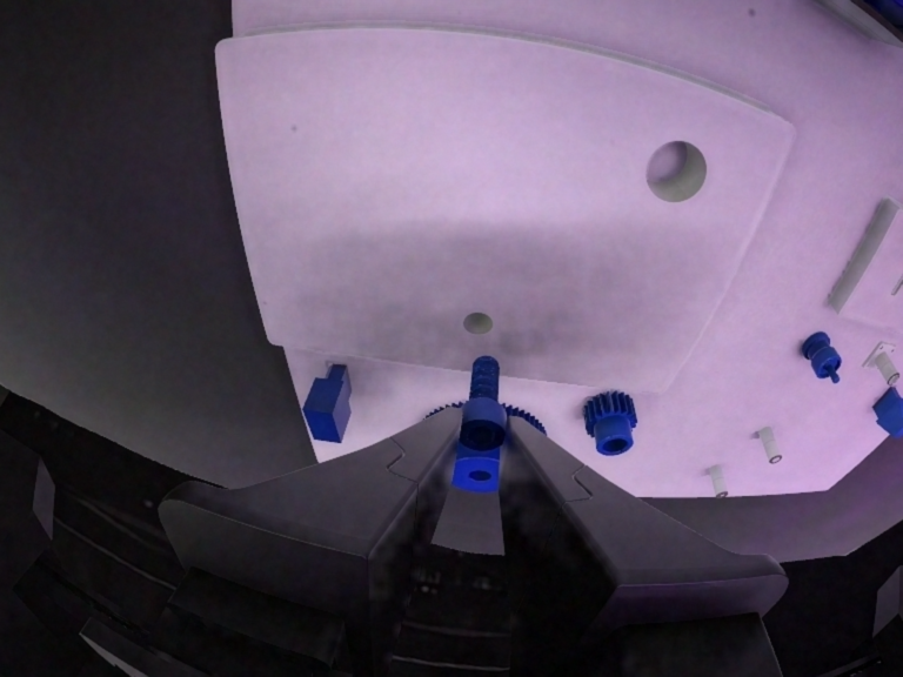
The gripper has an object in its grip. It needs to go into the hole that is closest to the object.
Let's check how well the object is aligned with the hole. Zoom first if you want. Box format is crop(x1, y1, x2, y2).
crop(390, 270, 600, 480)
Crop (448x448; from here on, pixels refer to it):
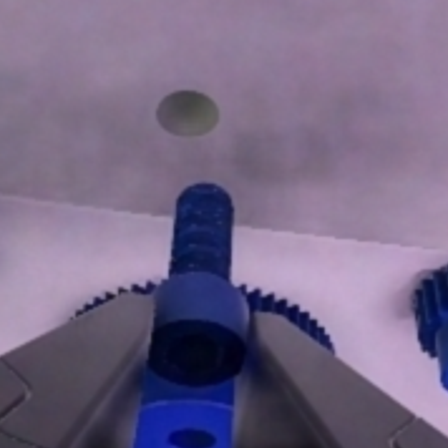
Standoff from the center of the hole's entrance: 9.5 mm
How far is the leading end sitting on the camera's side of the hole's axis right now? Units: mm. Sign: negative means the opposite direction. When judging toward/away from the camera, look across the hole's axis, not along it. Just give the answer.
-8.5
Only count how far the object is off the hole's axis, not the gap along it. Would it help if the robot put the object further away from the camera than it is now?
No
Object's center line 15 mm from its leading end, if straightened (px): (200, 287)
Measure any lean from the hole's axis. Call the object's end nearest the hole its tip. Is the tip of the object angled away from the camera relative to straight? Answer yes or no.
yes
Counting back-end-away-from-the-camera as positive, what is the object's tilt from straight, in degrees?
-7 degrees
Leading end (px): (205, 205)
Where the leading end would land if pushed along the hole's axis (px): (207, 159)
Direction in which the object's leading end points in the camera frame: [0.09, -0.58, 0.81]
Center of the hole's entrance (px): (187, 115)
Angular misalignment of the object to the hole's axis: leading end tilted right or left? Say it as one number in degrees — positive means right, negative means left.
0
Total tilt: 7°
